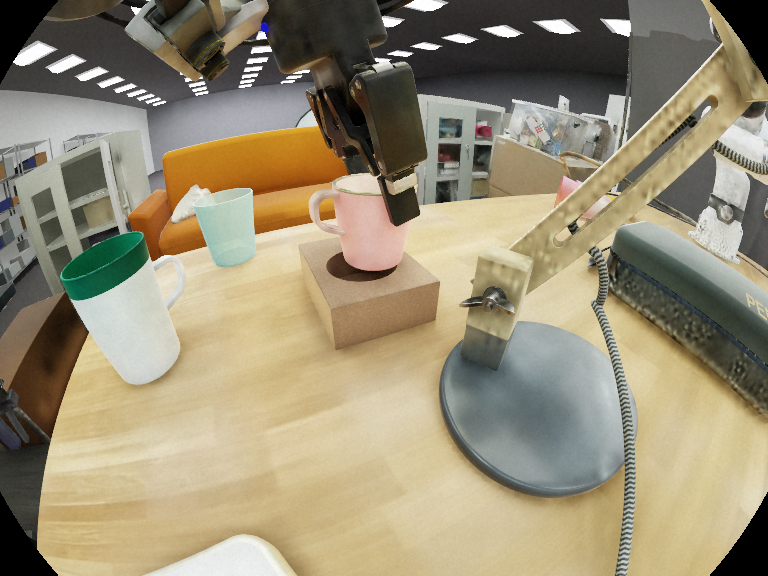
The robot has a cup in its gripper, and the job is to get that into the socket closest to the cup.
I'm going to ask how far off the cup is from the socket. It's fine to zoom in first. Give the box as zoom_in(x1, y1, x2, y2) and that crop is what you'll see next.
zoom_in(270, 140, 430, 300)
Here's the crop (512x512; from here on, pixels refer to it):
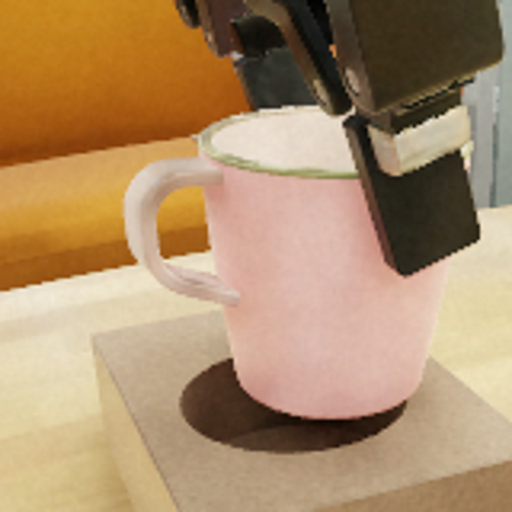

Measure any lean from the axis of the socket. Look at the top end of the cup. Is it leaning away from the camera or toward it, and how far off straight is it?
Toward the camera, 2 degrees

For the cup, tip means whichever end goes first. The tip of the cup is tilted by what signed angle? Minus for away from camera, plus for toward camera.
-2°
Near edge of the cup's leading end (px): (332, 422)
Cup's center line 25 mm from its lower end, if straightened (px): (327, 288)
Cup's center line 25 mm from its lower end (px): (331, 289)
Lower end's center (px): (329, 374)
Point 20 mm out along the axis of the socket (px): (291, 324)

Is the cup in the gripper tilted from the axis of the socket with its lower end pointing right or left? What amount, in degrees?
2° left

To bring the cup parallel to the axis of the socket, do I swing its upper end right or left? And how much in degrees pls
2° left
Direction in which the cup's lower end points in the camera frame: [-0.04, 0.83, 0.56]

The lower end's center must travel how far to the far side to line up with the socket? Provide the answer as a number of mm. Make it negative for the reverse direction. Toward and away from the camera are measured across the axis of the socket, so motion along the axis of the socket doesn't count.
-7
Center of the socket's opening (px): (293, 394)
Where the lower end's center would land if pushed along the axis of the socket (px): (329, 380)
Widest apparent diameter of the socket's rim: 229 px
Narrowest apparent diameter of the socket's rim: 106 px
